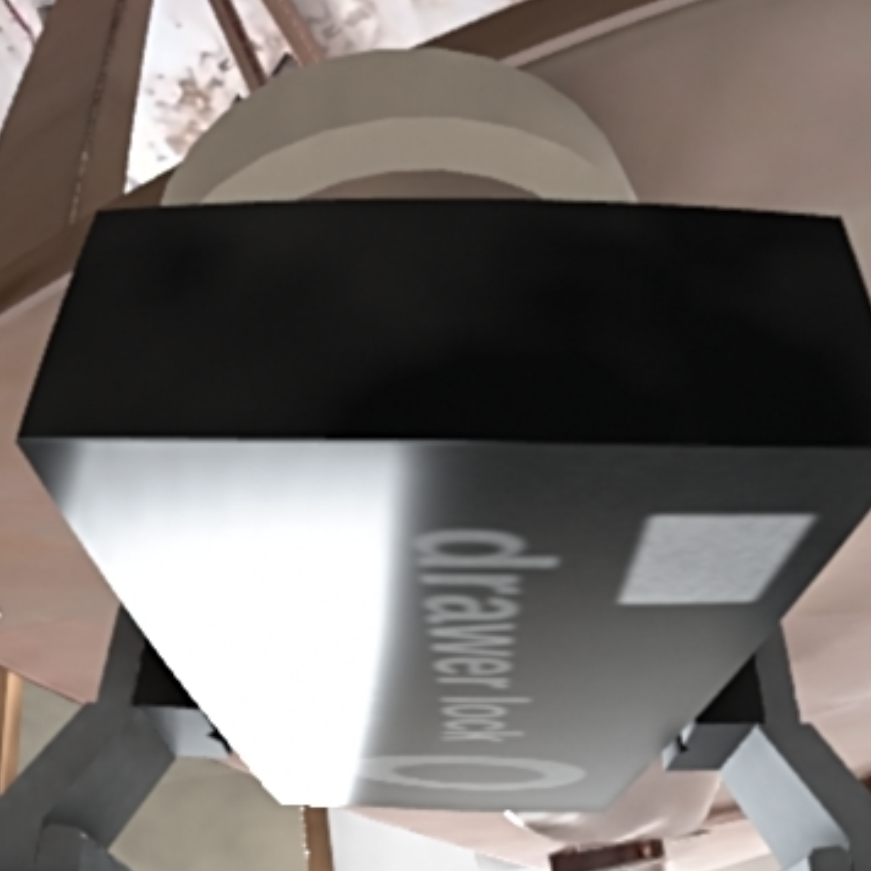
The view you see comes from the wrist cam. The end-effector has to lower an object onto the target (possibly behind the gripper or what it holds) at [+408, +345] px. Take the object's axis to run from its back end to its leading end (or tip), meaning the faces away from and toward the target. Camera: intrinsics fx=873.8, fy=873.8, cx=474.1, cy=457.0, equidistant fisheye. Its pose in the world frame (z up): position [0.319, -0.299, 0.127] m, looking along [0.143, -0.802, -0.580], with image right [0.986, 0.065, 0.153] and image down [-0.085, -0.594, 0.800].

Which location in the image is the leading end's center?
(436, 602)
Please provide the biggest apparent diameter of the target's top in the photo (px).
524
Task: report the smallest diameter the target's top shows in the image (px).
373
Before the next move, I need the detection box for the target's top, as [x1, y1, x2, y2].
[141, 117, 662, 495]
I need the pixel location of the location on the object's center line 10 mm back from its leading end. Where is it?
(434, 671)
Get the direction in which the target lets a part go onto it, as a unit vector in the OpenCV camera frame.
[-0.15, -0.80, 0.58]
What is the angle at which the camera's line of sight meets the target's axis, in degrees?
46.6
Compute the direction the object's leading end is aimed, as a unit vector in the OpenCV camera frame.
[0.01, -0.86, 0.52]
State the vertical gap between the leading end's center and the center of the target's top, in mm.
49.8
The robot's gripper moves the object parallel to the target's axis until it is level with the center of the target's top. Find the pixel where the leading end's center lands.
(399, 343)
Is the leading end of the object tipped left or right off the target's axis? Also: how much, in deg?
9.4° right
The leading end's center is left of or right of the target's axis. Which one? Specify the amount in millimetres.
1.4 mm left
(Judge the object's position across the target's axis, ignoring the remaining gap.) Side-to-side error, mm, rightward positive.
-1.4 mm
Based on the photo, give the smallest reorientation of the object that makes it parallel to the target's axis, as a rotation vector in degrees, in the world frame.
[-6, 9, 0]
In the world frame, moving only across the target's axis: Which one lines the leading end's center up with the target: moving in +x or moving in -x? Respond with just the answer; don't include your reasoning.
+x
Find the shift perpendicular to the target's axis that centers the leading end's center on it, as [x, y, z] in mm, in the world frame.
[1.5, -0.7, 0.0]
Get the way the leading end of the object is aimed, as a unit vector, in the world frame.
[0.15, 0.10, -0.98]
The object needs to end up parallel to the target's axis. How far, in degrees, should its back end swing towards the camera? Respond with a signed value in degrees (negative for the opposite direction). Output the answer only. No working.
4.7
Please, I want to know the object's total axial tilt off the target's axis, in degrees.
10.5
